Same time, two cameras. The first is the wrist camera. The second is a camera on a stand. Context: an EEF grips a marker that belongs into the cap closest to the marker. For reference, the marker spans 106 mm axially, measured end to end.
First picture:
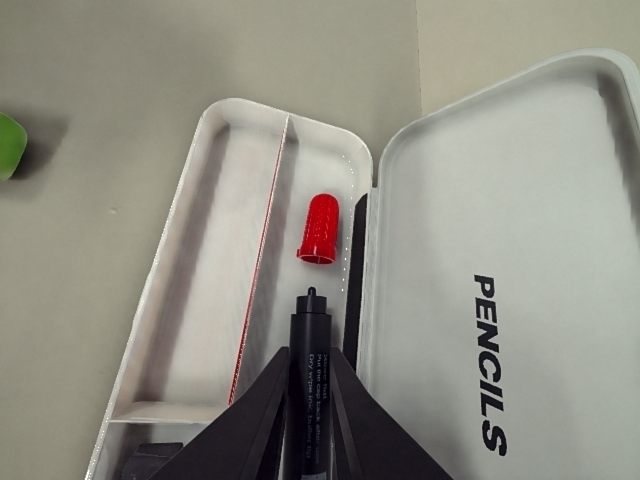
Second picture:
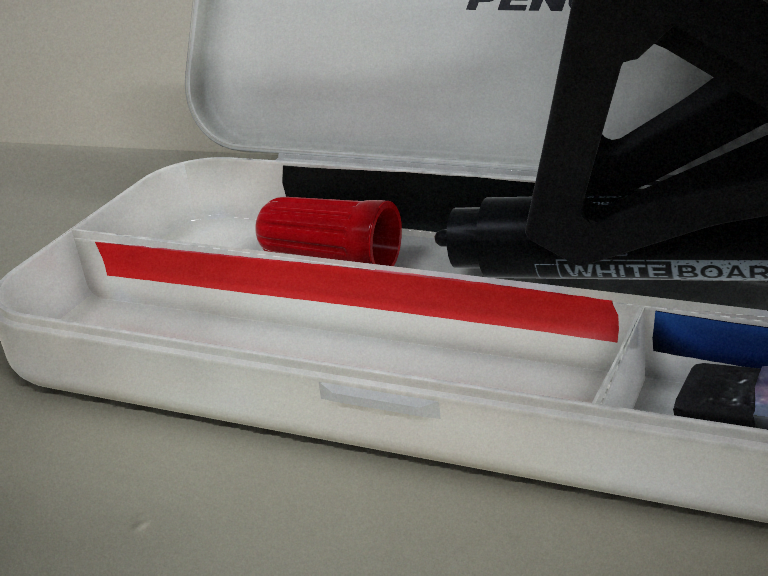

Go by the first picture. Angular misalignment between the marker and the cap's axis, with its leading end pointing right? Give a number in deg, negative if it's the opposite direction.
-6

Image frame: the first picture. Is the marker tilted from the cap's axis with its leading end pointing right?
No

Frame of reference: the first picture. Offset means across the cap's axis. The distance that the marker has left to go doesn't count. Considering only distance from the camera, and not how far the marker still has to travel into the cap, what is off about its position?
It is too close to the camera

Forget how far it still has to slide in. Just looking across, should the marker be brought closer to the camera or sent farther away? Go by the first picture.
farther away

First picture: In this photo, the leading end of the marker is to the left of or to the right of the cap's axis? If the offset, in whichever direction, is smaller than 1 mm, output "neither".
neither

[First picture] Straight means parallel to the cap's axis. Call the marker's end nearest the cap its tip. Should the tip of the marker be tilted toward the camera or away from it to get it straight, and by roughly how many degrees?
Toward the camera, 2°

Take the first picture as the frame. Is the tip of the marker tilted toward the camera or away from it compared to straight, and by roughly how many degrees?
Away from the camera, 2°
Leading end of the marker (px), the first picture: [312, 286]
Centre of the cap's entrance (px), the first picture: [316, 260]
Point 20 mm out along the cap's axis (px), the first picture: [310, 302]
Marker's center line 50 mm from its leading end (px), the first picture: [308, 414]
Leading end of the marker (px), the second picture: [434, 238]
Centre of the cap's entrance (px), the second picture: [386, 239]
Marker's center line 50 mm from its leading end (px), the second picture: [657, 237]
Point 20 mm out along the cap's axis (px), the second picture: [465, 247]
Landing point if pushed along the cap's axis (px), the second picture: [383, 232]
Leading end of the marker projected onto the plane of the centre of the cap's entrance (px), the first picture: [316, 258]

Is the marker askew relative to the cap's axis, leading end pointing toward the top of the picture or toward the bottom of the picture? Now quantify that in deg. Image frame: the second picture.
Down, 6°

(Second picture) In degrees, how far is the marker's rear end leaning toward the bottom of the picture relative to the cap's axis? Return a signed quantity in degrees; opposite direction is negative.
-6
